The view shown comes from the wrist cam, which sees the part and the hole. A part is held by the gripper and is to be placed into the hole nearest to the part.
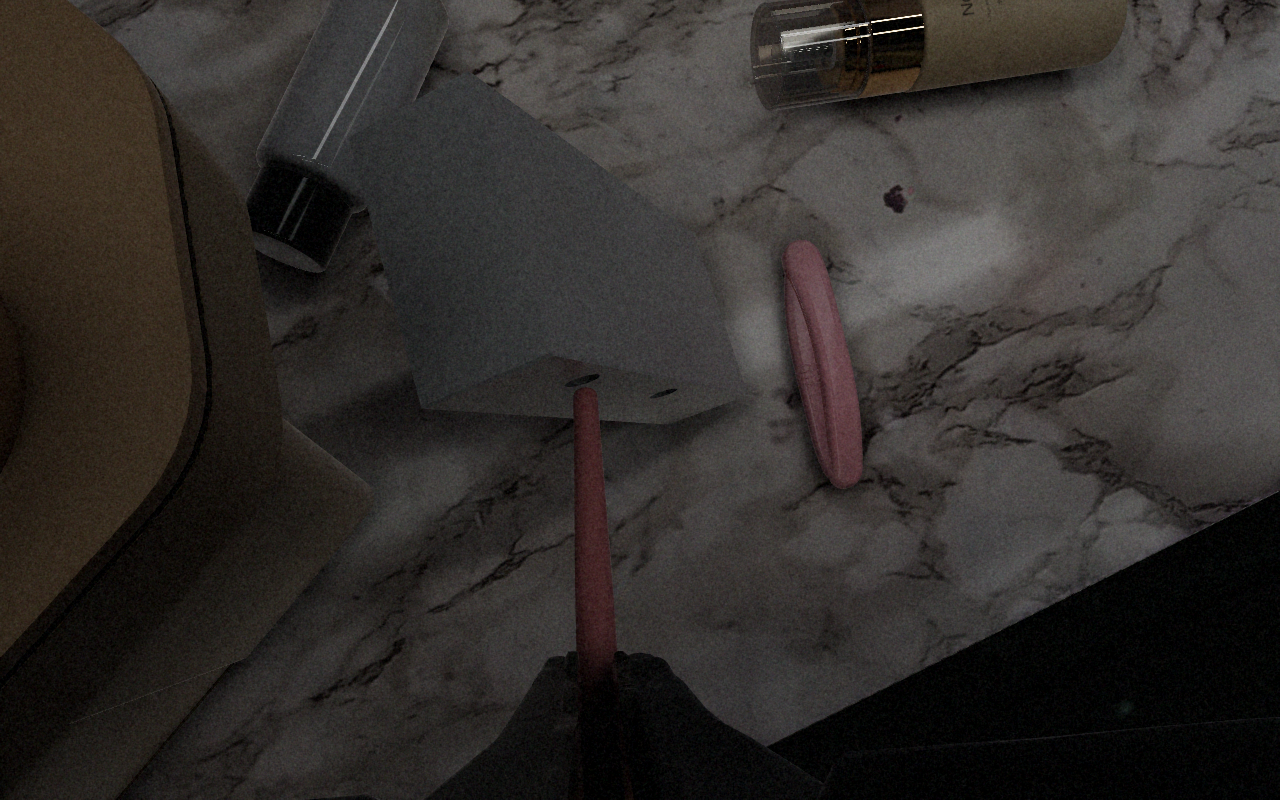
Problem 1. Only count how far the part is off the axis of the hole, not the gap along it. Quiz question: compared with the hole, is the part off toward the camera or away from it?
Toward it
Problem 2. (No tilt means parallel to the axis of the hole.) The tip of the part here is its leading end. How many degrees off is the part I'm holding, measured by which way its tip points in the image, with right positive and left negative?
12°
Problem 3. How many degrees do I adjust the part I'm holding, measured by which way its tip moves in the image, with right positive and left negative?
-12°
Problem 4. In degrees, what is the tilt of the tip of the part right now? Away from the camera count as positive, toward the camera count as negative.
+22°
